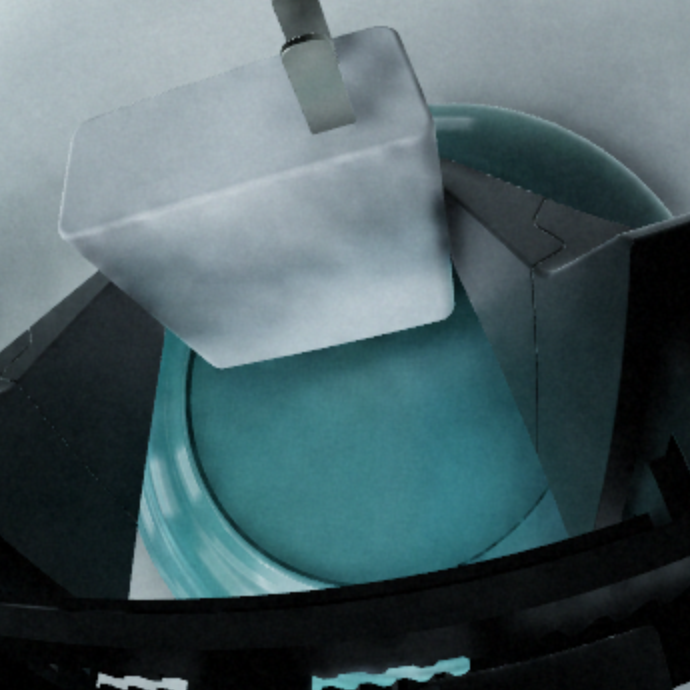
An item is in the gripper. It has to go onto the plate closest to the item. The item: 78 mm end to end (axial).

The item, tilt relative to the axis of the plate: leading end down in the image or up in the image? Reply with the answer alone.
down
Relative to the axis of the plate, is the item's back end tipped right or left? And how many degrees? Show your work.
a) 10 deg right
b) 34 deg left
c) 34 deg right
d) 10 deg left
Leading end at (323, 297)
50 mm back along its center line: (251, 170)
If it were straight, that would be at (203, 202)
The difference has a component of 45.6 px right
At about 5.36 px/mm, that's 45.6 / 5.36 = 8.5 mm
Its back end leans asin(8.5 / 50) = 10° that way, so its leading end points left
Answer: a
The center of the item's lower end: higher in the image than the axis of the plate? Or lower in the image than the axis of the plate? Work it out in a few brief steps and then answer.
Leading end at (323, 297), plate at (370, 368)
Gap along the axis ≈ 9.2 mm
Pushed straight on, it lands at (337, 308)
Its miss has a component of 64.9 px up in the image
Scale that way ≈ 3.96 px/mm
Offset = 64.9 / 3.96 = 16.4 mm
Answer: higher
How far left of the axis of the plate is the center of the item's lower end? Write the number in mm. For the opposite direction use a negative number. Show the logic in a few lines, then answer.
Leading end at (323, 297), plate at (370, 368)
Gap along the axis ≈ 9.2 mm
Pushed straight on, it lands at (337, 308)
Its miss has a component of 29.2 px left
Scale that way ≈ 3.93 px/mm
Offset = 29.2 / 3.93 = 7.4 mm
Answer: 7.4
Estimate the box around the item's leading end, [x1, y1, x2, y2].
[206, 221, 458, 372]
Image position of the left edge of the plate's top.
(174, 392)
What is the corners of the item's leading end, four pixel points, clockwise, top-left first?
(206, 278), (431, 221), (458, 317), (210, 372)
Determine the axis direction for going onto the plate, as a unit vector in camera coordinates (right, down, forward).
[0.48, 0.40, 0.78]
